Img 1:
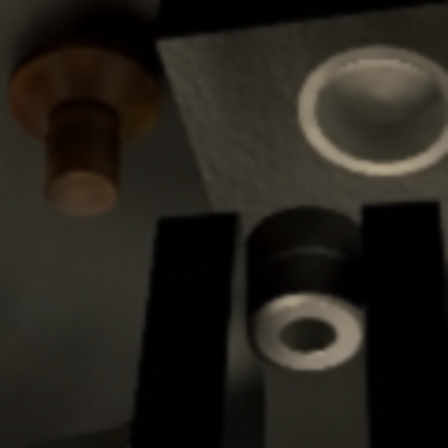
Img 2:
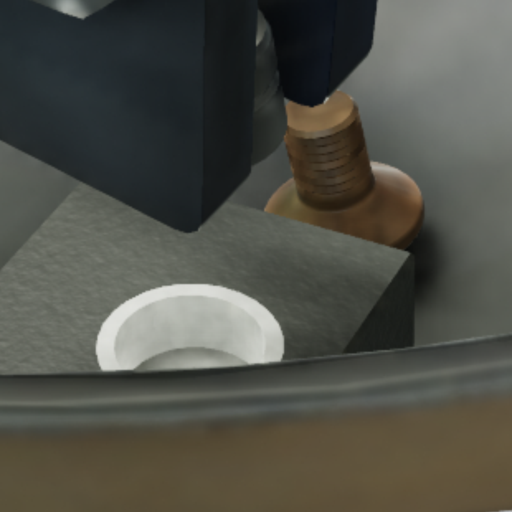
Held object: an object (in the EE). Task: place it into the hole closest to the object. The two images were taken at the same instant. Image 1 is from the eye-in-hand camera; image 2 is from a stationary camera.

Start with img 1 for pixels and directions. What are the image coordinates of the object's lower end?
(307, 247)

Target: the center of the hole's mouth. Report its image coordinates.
(381, 112)

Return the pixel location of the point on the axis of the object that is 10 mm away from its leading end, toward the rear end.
(308, 334)

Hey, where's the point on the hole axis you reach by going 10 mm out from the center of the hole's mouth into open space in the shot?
(375, 183)

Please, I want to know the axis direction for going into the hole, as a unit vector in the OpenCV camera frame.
[0.08, -0.70, 0.71]

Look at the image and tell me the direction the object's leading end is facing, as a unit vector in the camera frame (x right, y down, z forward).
[0.00, -0.76, 0.65]

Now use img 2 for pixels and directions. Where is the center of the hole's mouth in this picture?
(188, 344)

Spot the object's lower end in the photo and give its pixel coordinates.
(218, 135)

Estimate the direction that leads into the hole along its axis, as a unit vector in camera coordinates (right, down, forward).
[0.17, 0.82, 0.55]

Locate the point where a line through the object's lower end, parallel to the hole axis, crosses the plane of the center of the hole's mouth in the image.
(228, 308)

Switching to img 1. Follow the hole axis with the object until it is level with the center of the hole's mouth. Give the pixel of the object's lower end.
(322, 111)

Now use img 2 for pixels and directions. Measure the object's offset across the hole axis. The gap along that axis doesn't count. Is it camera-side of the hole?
No.

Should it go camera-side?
Yes.

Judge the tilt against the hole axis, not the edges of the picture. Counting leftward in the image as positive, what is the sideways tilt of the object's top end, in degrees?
6°

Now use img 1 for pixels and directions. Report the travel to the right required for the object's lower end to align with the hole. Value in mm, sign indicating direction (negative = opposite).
5.5

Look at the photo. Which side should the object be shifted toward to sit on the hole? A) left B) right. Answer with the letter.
B
